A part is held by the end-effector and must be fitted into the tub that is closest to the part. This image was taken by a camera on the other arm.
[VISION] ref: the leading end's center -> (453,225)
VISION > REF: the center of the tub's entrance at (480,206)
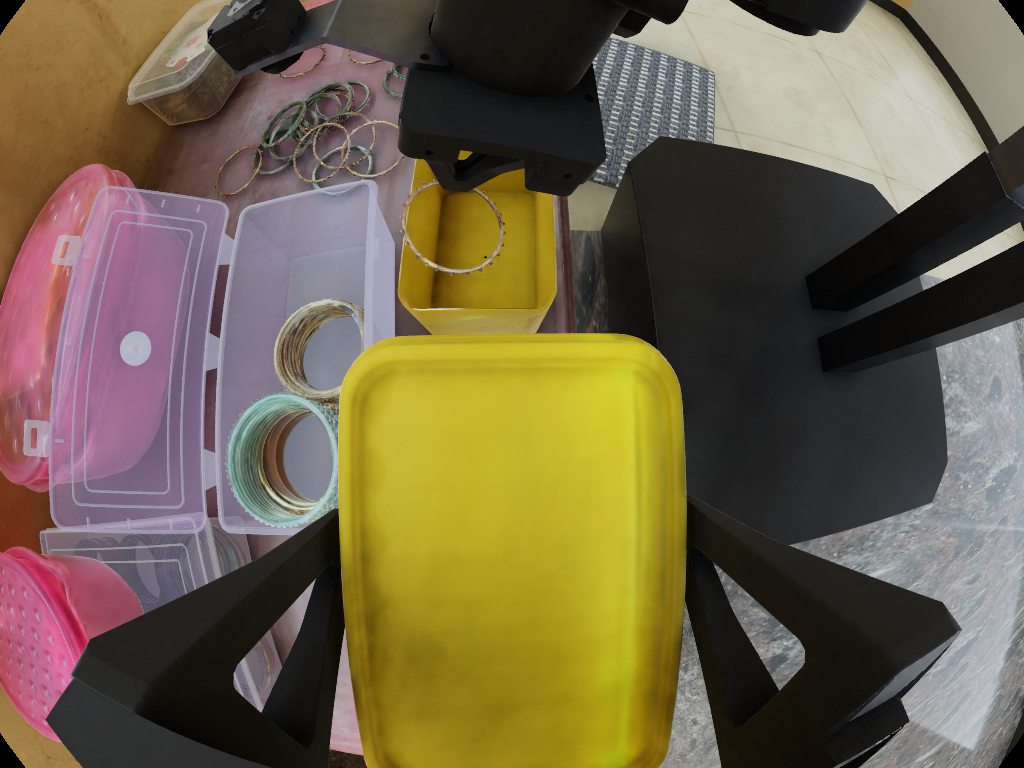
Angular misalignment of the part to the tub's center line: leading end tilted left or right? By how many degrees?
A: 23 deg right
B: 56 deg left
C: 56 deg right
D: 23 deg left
D
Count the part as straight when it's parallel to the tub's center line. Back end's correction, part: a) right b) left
b
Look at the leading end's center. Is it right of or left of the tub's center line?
left
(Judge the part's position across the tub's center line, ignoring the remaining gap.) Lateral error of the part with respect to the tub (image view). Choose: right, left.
Left
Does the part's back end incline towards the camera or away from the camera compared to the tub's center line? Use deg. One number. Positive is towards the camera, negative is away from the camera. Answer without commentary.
7
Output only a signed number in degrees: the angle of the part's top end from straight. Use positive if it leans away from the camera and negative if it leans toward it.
-7
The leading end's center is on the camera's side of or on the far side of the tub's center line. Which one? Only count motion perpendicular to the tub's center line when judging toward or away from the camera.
camera's side
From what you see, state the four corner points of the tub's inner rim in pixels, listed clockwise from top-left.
(421,130), (548,130), (554,310), (398,309)
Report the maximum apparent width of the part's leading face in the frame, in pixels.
108 px
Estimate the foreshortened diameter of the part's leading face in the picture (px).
93 px
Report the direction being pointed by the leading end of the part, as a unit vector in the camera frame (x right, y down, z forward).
[-0.41, 0.11, 0.90]
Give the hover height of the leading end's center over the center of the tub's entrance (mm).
11.3 mm
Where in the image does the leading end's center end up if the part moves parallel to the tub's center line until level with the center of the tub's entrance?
(455,235)
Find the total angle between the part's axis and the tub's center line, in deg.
24 deg
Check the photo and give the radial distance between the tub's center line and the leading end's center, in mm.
22.8 mm
